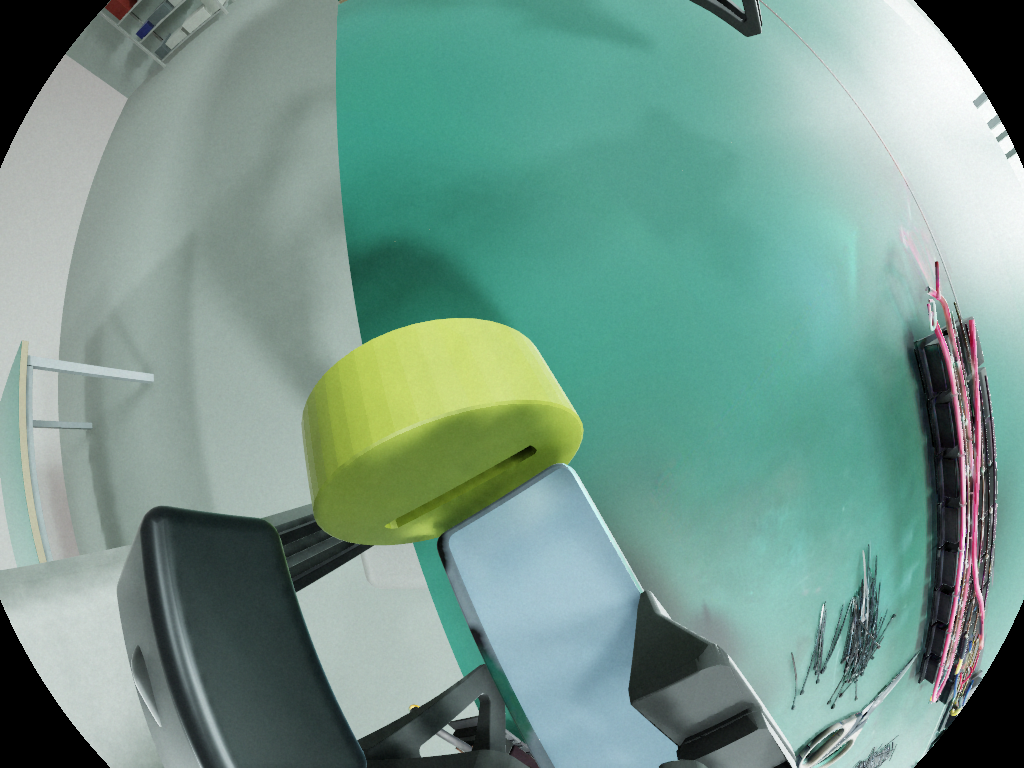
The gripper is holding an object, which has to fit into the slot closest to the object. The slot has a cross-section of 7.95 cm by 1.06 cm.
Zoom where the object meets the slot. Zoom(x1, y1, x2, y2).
zoom(270, 278, 760, 768)
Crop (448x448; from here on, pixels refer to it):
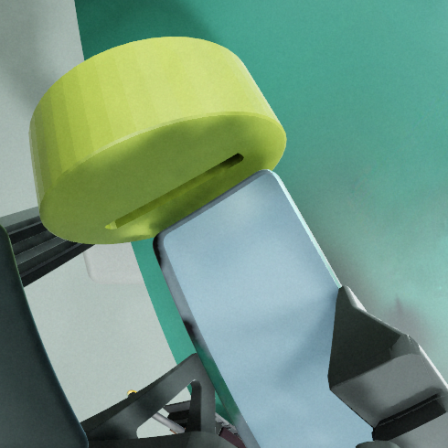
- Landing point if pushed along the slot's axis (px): [200, 191]
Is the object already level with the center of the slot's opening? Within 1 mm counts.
No
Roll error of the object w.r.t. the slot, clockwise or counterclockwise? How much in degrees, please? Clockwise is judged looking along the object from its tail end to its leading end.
8° counterclockwise
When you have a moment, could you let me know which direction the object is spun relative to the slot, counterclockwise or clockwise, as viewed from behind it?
Counterclockwise
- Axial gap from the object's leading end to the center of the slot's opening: 7.7 mm
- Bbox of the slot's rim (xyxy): [105, 153, 243, 229]
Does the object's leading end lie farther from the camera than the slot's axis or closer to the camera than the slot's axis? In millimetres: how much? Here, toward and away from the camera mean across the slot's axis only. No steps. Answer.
10.0 mm farther
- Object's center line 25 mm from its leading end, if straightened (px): [226, 249]
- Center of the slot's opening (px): [170, 195]
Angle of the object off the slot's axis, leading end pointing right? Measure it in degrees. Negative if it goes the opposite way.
-1
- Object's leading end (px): [206, 204]
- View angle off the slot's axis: 69°
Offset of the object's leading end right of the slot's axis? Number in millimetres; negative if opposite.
+14.7
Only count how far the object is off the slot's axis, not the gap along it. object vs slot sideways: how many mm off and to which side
14.7 mm, right
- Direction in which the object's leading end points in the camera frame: [-0.41, -0.73, 0.55]
